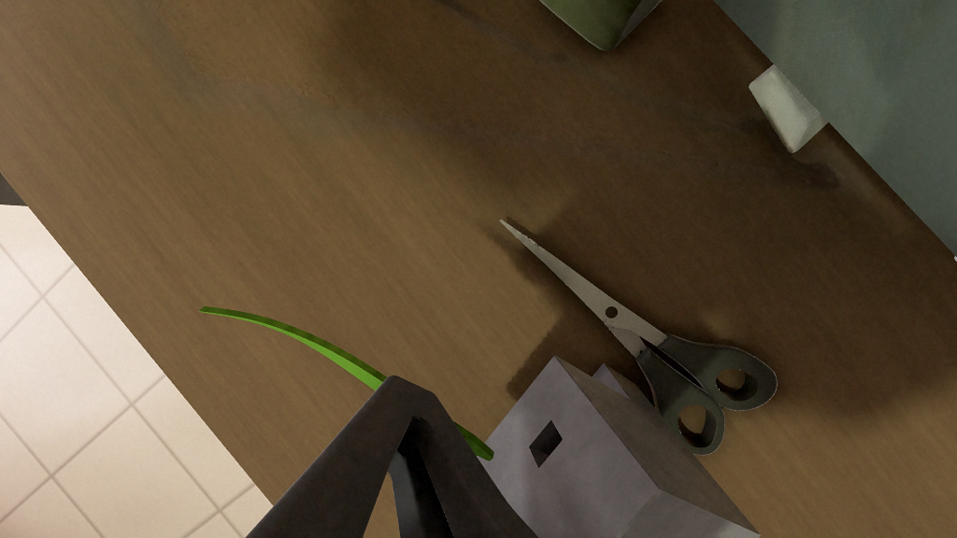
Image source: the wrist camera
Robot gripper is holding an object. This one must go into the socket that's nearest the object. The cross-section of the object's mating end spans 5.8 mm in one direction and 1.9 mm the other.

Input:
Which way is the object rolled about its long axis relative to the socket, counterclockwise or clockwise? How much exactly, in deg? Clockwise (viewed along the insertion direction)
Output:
clockwise, 24 degrees

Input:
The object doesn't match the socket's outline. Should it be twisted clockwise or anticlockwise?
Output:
anticlockwise

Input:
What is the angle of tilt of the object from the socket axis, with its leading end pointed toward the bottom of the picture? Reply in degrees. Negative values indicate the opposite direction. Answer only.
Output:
9

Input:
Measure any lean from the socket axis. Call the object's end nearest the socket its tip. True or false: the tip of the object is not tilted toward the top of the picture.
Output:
True

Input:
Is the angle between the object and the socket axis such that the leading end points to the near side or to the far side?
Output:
near side

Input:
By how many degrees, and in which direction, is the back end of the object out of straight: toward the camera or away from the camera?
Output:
14°, away from the camera

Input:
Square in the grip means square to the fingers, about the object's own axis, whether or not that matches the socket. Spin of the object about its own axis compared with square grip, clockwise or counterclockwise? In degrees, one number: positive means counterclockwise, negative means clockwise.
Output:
-21

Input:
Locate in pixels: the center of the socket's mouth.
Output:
x=545, y=443

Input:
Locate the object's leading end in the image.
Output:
x=491, y=456

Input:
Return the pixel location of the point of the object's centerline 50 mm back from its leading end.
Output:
x=335, y=357

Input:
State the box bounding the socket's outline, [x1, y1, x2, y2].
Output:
[528, 419, 562, 468]

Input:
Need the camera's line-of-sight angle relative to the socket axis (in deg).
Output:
46 degrees

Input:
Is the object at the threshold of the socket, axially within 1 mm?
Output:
no

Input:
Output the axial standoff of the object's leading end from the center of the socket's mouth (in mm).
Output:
17.2 mm

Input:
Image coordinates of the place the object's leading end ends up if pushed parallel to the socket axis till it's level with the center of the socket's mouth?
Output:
x=536, y=474

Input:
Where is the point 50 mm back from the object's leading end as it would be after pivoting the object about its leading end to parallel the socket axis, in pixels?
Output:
x=315, y=387
